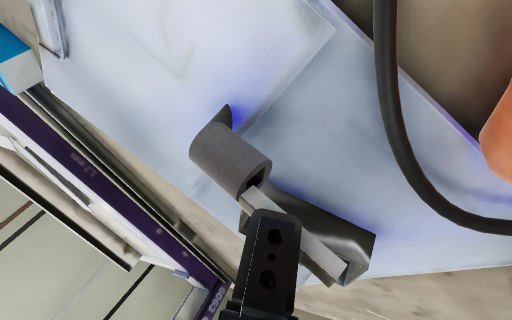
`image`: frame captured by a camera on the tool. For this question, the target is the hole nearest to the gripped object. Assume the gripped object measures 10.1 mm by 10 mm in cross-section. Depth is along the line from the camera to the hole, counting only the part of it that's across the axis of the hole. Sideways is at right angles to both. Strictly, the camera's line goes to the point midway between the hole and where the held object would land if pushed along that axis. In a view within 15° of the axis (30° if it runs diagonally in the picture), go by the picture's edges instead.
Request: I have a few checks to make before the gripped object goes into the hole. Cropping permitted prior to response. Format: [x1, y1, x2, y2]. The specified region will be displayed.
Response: [180, 130, 280, 230]
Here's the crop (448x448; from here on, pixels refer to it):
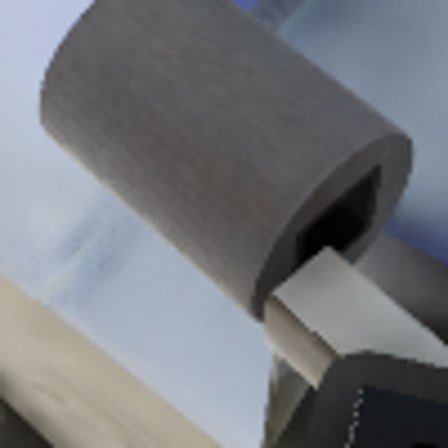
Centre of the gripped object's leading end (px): (296, 294)
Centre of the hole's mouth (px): (336, 230)
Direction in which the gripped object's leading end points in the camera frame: [-0.72, -0.58, 0.38]
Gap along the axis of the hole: 2.1 mm
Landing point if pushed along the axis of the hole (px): (283, 282)
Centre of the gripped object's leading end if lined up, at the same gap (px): (349, 241)
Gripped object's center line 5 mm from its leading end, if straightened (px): (329, 322)

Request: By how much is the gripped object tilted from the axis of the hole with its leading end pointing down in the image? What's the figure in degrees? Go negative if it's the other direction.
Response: -1

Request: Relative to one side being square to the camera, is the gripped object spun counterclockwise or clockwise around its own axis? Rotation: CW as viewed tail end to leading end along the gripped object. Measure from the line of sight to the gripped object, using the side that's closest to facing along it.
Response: Clockwise

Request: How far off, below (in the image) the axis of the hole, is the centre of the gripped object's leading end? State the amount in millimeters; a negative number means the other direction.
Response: 8.2

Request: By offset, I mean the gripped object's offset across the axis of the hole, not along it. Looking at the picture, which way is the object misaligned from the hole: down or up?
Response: Down
